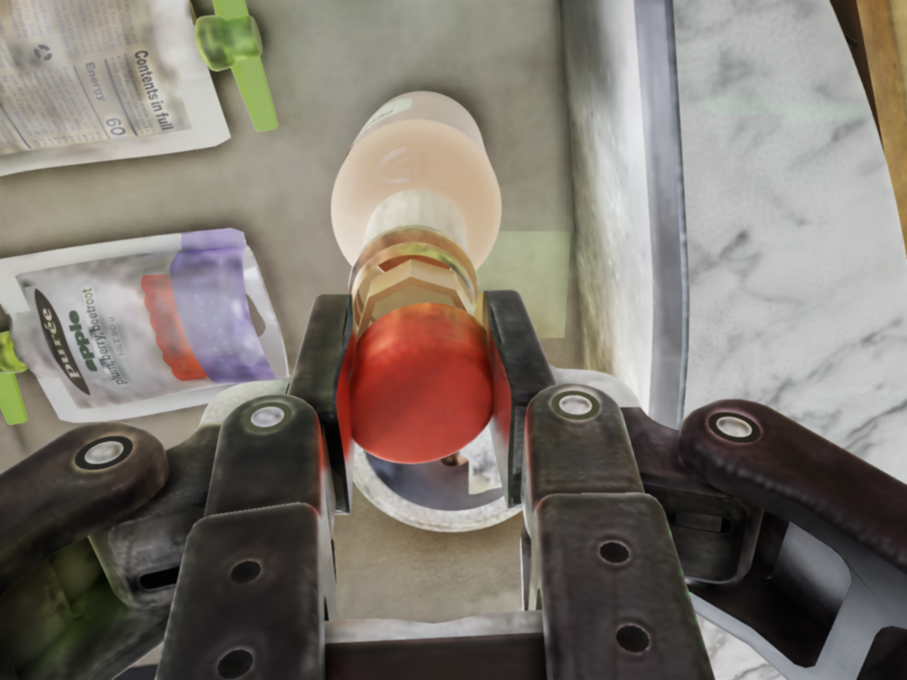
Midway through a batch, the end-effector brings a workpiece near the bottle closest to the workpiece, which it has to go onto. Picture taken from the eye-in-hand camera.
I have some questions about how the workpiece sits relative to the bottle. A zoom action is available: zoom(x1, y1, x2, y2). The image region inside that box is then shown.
zoom(270, 210, 570, 510)
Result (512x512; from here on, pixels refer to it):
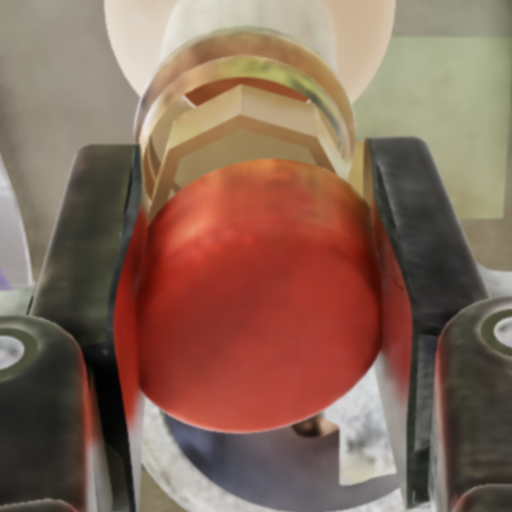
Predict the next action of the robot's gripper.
Swing the workpiece's tail end 3.9° to the left and 4.4° toward the viewer, pivoting on its leading end. Move the workpiece 0.0008 m to the left and 0.0052 m toward the viewer. Then guide it straight on.
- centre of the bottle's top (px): (251,210)
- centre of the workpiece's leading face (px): (257,263)
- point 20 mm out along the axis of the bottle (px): (248,302)
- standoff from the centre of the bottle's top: 0.0019 m
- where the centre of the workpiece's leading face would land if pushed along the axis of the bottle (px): (258,255)
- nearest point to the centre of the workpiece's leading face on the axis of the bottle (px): (250,218)
